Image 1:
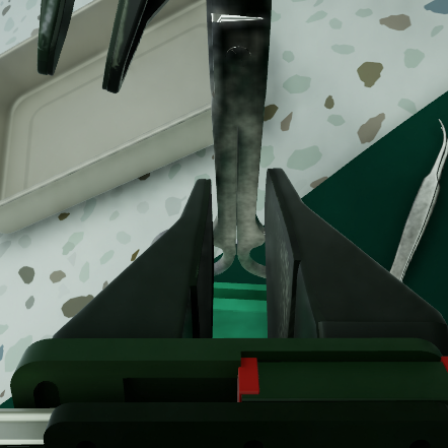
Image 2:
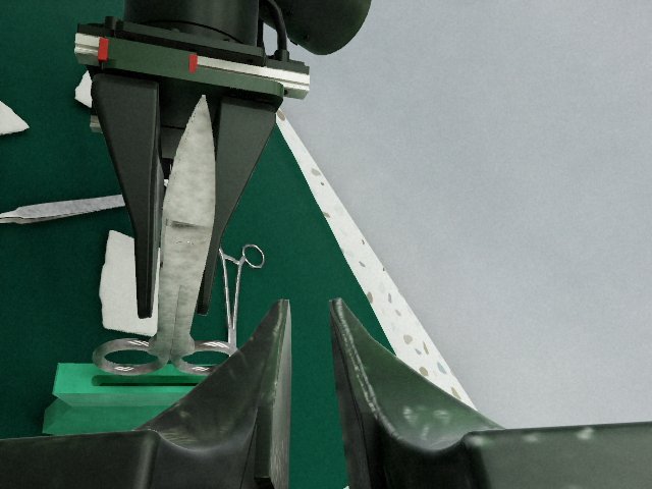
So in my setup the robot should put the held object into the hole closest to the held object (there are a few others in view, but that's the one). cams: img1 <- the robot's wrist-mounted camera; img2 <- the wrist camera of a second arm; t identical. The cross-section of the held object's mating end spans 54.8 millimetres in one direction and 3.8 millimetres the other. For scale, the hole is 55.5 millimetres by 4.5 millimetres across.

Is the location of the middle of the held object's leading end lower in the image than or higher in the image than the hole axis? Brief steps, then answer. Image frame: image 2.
Leading end at (167, 372), hole at (162, 380)
Gap along the axis ≈ 11.2 mm
Pushed straight in, it lands at (168, 377)
Its miss has a component of 4.1 px toward the top of the picture
Scale that way ≈ 2.41 px/mm
Offset = 4.1 / 2.41 = 1.7 mm
So: Higher

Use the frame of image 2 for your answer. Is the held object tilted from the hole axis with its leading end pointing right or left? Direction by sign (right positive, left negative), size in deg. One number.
-3

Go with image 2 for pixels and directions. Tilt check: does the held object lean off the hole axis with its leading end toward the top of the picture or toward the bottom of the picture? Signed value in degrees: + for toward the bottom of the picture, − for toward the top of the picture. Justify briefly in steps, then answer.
Leading end at (167, 372)
50 mm back along its center line: (175, 314)
If it were straight, that would be at (163, 342)
The difference has a component of 29.0 px toward the top of the picture
At about 3.03 px/mm, that's 29.0 / 3.03 = 9.6 mm
Its tail end leans asin(9.6 / 50) = 11° that way, so its leading end points toward the bottom of the picture
So: 11

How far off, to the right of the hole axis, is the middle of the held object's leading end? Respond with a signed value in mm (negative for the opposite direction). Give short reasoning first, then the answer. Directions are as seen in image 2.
Leading end at (167, 372), hole at (162, 380)
Gap along the axis ≈ 11.2 mm
Pushed straight in, it lands at (168, 377)
Its miss has a component of 6.0 px right
Scale that way ≈ 2.44 px/mm
Offset = 6.0 / 2.44 = 2.5 mm
So: 2.5

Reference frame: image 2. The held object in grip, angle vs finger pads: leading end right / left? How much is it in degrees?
Left, 1°

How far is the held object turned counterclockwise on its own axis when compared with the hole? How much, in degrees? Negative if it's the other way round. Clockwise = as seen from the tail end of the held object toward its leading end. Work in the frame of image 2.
1

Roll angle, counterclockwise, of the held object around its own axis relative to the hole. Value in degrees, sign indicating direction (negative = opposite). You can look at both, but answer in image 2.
1
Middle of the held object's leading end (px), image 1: (236, 276)
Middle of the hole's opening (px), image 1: (241, 294)
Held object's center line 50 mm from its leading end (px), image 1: (236, 181)
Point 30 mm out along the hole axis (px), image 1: (248, 233)
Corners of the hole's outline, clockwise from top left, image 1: (163, 285), (319, 293), (321, 303), (161, 295)
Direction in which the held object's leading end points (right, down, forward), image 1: [0.01, 0.55, 0.84]
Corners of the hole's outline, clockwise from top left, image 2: (92, 375), (228, 375), (227, 386), (90, 386)
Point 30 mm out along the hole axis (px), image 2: (159, 366)
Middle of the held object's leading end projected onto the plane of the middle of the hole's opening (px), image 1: (234, 297)

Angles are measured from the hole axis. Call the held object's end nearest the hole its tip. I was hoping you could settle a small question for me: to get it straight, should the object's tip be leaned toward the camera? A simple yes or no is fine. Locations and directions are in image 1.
Yes

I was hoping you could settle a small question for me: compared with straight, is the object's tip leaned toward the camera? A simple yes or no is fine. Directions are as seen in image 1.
No
